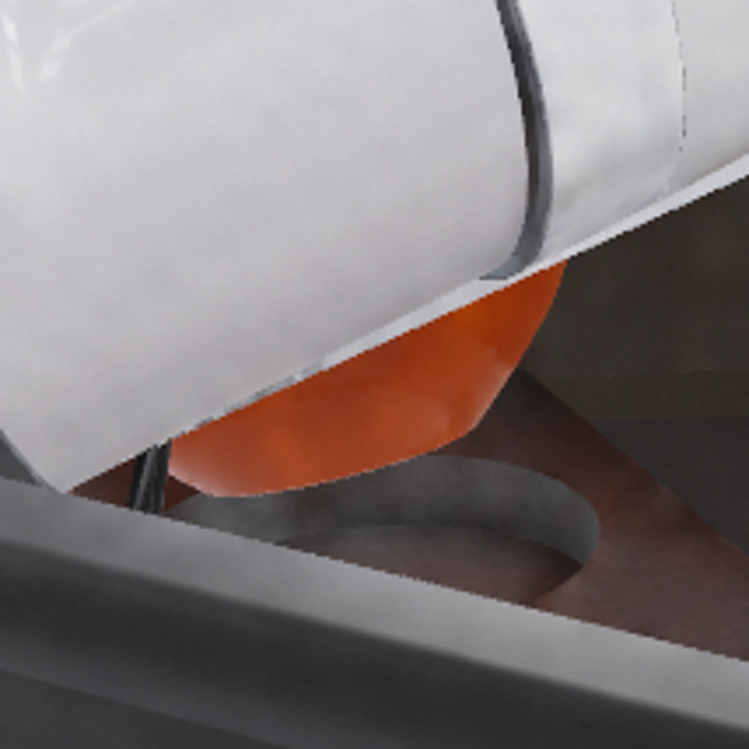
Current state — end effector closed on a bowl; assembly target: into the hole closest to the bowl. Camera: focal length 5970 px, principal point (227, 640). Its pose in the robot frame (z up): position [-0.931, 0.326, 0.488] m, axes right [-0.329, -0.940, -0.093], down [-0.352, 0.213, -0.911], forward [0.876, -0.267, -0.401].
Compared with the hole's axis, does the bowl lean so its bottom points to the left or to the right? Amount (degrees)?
right, 9°
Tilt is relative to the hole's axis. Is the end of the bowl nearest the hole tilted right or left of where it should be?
right
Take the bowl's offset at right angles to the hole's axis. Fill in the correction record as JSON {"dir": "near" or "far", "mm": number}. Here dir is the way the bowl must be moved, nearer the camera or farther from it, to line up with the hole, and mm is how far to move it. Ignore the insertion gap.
{"dir": "near", "mm": 10.7}
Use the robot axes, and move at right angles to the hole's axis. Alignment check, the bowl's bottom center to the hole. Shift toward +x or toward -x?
-x
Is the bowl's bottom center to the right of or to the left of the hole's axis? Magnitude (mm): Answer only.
left, 1.9 mm
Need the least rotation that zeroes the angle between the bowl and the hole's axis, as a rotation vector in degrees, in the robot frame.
[4, -16, 0]
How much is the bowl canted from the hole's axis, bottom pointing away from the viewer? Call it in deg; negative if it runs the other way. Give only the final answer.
-13
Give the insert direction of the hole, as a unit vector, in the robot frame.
[0.00, 0.00, -1.00]
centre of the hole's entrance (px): (360, 545)
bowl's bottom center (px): (341, 458)
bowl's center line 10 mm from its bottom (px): (326, 400)
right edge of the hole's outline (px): (599, 523)
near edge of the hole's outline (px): (369, 642)
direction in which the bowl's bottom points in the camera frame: [0.25, 0.95, 0.17]
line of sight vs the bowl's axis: 82°
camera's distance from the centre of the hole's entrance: 99.6 cm
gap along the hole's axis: 11.7 mm
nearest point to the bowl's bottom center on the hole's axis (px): (354, 481)
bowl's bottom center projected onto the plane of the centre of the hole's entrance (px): (346, 522)
